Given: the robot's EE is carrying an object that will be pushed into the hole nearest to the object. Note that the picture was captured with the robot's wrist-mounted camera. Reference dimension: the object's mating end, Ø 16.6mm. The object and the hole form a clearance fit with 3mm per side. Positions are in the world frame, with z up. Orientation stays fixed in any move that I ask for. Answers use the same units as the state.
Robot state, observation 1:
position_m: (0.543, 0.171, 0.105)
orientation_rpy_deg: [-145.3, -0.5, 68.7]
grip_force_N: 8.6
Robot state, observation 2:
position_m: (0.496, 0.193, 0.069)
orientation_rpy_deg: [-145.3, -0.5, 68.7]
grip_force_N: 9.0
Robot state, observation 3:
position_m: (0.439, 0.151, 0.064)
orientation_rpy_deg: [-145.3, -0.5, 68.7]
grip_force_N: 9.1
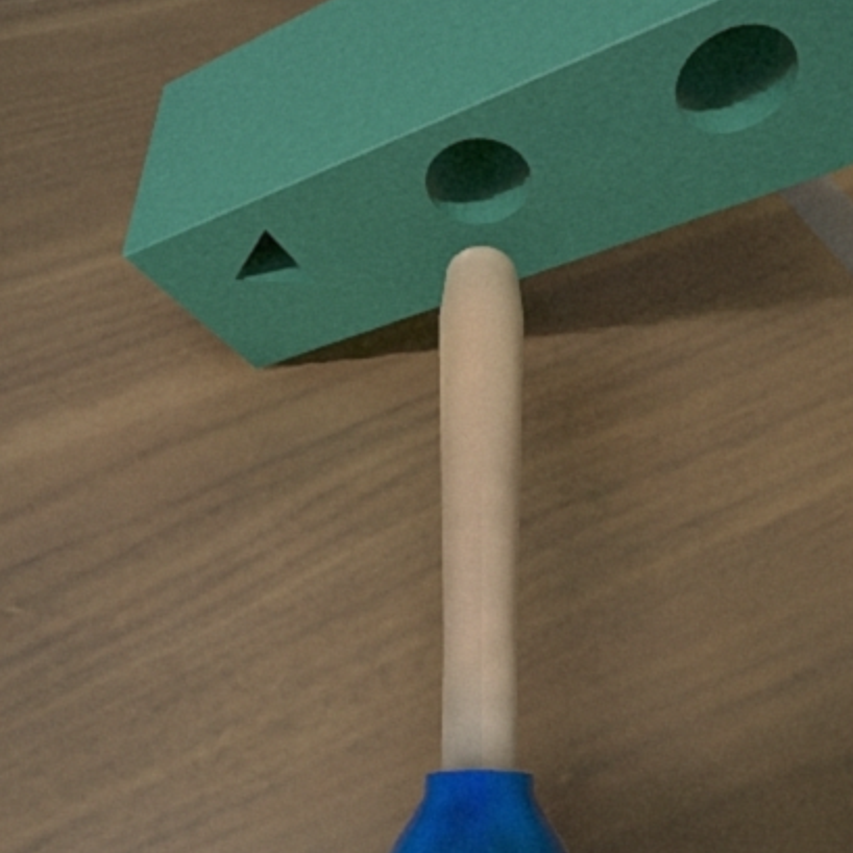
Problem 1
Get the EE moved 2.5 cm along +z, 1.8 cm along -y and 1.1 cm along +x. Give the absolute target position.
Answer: (0.450, 0.133, 0.089)
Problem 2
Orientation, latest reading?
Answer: [-145.3, -0.5, 68.7]
